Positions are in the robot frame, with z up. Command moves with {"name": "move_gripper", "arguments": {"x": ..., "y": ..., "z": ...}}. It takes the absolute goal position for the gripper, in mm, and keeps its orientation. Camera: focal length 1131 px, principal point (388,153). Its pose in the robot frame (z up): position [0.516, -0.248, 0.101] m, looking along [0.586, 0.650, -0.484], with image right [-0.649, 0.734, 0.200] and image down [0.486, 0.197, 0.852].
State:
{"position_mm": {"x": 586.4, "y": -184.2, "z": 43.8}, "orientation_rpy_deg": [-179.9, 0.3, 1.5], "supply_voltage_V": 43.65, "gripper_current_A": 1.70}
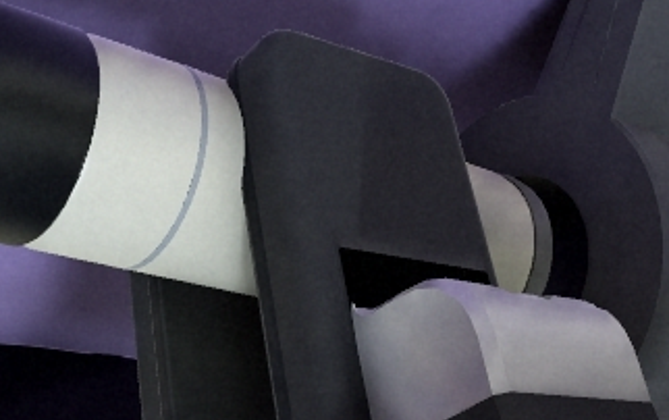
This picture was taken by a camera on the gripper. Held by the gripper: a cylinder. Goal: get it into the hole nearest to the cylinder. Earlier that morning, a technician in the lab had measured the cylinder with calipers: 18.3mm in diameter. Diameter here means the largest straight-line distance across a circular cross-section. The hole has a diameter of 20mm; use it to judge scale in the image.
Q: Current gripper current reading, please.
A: 1.70 A

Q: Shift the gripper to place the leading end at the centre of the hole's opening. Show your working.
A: Now at {"x": 586.4, "y": -184.2, "z": 43.8}
Move by {"x": 2.0, "y": 7.2, "z": -1.7}
x: 586.4 + 2.0 = 588.4
y: -184.2 + 7.2 = -177.0
z: 43.8 - 1.7 = 42.1
Answer: {"name": "move_gripper", "arguments": {"x": 588.4, "y": -177.0, "z": 42.1}}

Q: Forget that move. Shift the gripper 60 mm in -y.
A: {"name": "move_gripper", "arguments": {"x": 586.4, "y": -244.2, "z": 43.8}}
